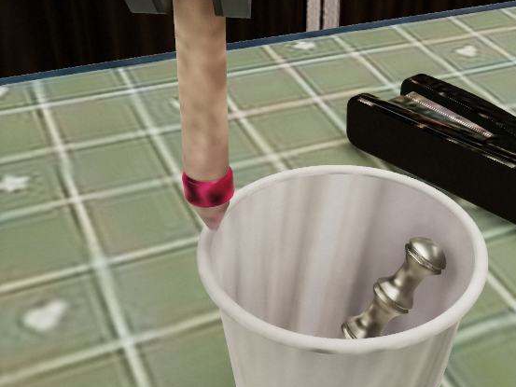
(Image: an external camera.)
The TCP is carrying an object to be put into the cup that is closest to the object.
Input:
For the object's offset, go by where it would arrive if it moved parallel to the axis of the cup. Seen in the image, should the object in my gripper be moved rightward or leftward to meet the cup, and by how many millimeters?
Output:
Rightward, 32.7 mm
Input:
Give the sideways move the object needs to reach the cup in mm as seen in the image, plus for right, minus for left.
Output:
+32.7 mm
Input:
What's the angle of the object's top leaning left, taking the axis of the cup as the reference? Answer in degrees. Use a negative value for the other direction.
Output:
-1
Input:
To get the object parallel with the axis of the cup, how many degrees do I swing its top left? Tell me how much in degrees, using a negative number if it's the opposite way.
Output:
1
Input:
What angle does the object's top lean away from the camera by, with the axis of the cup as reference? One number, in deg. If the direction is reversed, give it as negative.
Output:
0
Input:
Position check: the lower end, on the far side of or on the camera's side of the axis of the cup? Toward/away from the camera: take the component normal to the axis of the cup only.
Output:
Far side
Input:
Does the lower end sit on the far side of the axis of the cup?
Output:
Yes
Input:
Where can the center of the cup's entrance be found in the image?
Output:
(343,240)
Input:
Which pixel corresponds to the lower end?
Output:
(213,232)
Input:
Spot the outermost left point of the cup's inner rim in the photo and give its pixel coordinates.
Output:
(207,243)
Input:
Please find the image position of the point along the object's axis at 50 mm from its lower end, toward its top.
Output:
(202,48)
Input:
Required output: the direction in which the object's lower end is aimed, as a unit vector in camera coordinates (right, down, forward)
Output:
[-0.06, 0.83, 0.56]
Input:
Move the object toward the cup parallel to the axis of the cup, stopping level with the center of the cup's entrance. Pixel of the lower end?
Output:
(214,235)
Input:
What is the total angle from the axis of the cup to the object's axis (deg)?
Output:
1°
